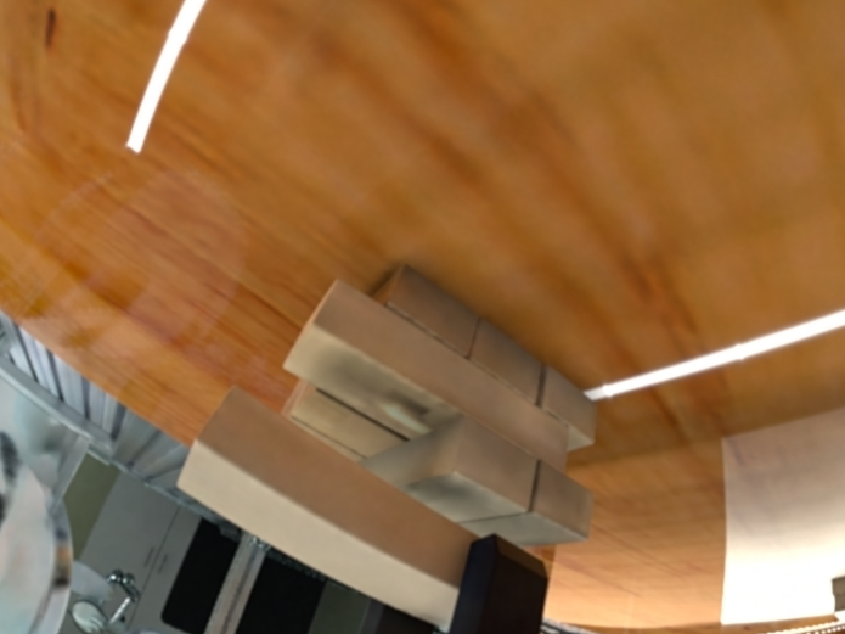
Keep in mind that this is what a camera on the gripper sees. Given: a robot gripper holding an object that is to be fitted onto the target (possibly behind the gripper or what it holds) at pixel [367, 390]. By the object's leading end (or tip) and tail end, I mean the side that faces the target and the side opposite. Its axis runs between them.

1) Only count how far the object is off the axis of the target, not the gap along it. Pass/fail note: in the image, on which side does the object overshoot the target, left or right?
Right
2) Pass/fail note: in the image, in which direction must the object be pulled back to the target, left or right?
Left
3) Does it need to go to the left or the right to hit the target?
left
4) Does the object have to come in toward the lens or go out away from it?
in
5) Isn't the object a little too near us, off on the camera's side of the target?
No
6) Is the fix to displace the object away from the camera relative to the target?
No
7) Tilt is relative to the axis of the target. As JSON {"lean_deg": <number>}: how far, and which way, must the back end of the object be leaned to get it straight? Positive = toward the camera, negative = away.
{"lean_deg": -15}
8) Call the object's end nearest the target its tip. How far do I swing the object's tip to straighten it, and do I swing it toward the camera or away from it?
15°, toward the camera
